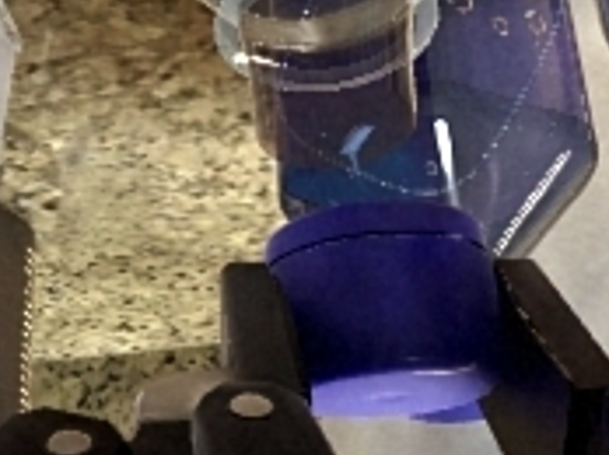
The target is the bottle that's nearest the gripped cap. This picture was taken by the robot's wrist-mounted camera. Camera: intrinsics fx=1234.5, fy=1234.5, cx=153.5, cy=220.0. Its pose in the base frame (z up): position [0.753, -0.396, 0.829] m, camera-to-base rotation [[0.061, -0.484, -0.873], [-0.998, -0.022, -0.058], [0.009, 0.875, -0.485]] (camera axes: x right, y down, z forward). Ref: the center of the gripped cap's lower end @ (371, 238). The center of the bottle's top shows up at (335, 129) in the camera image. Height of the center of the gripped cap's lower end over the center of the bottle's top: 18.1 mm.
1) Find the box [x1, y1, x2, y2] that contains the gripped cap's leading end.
[262, 196, 481, 273]

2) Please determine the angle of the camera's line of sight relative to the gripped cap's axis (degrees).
70.2°

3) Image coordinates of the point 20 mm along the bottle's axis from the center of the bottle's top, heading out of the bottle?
(347, 253)

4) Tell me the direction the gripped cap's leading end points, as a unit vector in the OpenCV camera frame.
[-0.03, -0.93, 0.36]

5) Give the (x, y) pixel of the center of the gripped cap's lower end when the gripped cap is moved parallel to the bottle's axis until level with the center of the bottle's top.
(359, 125)

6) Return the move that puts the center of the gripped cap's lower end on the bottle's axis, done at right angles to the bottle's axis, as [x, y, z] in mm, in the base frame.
[-1.1, 3.2, 0.0]

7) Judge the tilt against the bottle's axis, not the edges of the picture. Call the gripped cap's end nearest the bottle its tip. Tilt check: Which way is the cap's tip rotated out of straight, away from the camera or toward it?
The tip is rotated 7.8° toward the camera.

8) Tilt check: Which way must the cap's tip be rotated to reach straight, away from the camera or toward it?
The tip must be rotated 7.8° away from the camera.

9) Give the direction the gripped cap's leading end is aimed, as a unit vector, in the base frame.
[0.13, 0.03, -0.99]

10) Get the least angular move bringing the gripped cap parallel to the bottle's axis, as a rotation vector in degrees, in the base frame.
[-2, 8, 0]

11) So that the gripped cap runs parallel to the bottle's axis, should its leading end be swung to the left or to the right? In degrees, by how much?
0.0°
